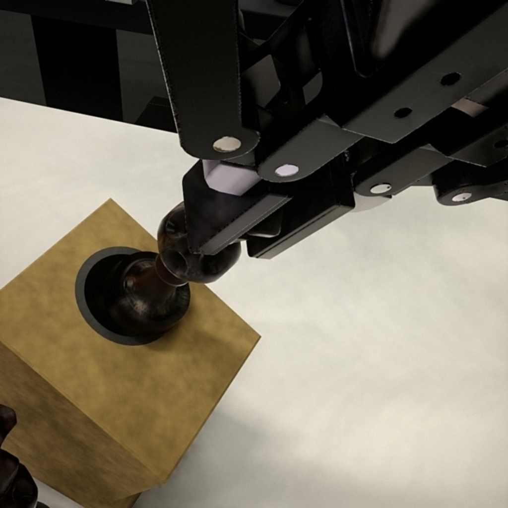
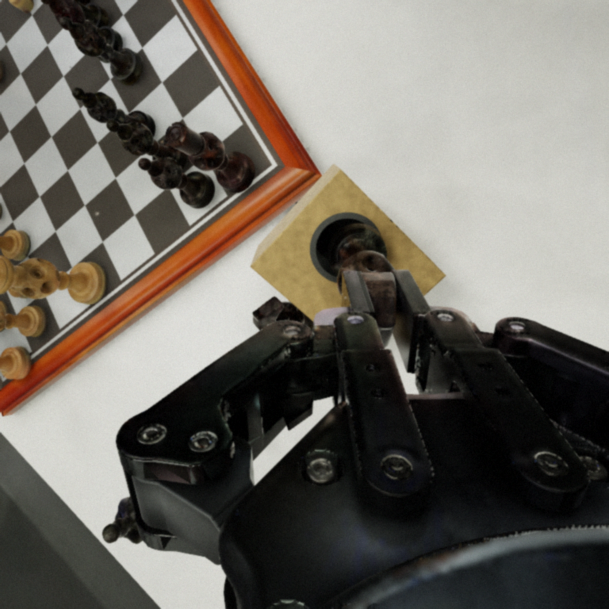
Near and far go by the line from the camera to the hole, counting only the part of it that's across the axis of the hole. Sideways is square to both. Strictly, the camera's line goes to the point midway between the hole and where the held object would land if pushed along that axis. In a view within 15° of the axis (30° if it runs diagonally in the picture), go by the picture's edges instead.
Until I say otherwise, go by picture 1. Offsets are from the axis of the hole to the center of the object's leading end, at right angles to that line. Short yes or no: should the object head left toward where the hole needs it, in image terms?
Yes

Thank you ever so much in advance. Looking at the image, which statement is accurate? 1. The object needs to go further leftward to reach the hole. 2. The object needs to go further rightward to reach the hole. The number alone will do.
1
